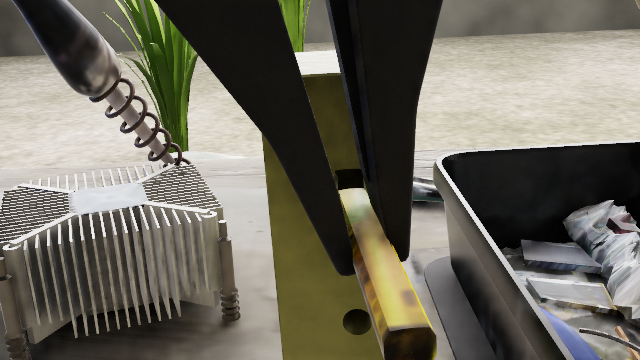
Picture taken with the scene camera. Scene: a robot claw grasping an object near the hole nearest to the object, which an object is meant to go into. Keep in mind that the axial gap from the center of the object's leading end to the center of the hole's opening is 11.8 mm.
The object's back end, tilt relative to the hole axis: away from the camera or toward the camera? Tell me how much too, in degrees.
1 degree toward
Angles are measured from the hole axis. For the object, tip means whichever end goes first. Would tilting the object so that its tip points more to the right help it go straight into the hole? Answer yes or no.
yes
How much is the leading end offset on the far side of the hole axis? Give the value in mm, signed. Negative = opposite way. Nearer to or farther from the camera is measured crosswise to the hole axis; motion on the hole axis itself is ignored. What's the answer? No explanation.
-0.2
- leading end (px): (351, 200)
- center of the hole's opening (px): (350, 183)
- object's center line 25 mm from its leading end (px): (369, 245)
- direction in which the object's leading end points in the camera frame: [-0.09, -0.31, 0.95]
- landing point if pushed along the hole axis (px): (351, 183)
